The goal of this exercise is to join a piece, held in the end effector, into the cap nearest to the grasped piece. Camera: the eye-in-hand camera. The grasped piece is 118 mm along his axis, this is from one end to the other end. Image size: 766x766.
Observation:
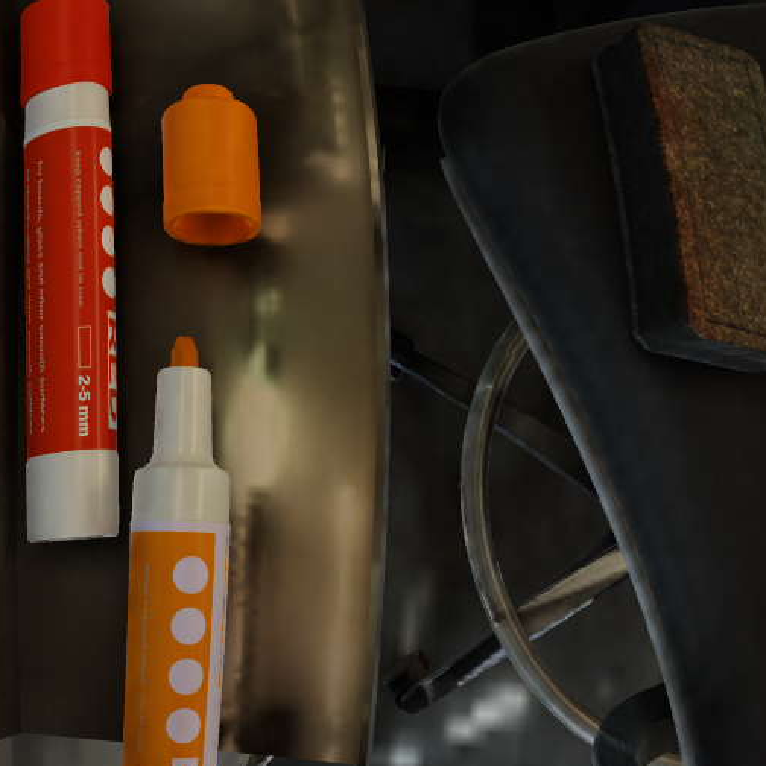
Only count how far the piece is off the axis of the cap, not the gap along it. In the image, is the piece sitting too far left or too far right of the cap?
Left

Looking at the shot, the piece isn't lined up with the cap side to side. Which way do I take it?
Right

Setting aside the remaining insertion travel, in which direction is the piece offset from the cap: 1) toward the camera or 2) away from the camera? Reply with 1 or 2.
1

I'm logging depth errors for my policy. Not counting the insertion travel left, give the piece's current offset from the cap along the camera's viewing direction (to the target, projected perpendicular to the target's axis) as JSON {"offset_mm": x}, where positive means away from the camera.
{"offset_mm": -3.1}
